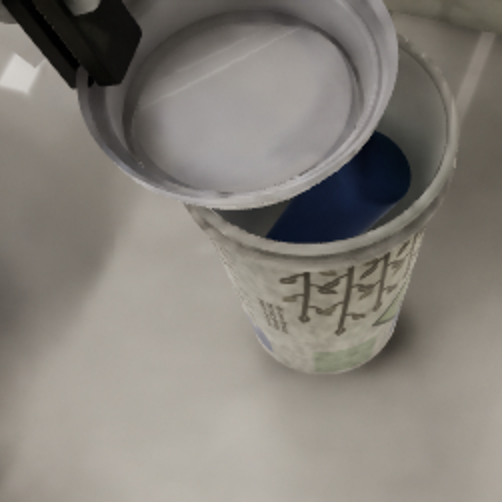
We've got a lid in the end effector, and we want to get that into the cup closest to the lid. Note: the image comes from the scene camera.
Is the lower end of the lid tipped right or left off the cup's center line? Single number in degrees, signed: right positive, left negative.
0
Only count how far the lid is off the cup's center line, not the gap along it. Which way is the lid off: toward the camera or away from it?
Away from the camera, 2.4 mm.
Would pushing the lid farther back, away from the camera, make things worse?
Yes
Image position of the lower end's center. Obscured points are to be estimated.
[241, 105]
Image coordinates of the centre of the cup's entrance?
[310, 126]
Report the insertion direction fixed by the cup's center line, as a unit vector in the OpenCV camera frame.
[0.14, 0.41, 0.90]
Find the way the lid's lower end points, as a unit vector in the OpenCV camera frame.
[0.13, 0.40, 0.91]
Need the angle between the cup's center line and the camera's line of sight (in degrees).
37°
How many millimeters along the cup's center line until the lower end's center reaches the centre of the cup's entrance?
11.5 mm
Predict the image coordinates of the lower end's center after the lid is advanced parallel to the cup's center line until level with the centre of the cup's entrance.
[245, 128]
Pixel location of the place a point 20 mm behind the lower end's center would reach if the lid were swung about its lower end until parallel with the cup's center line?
[234, 60]
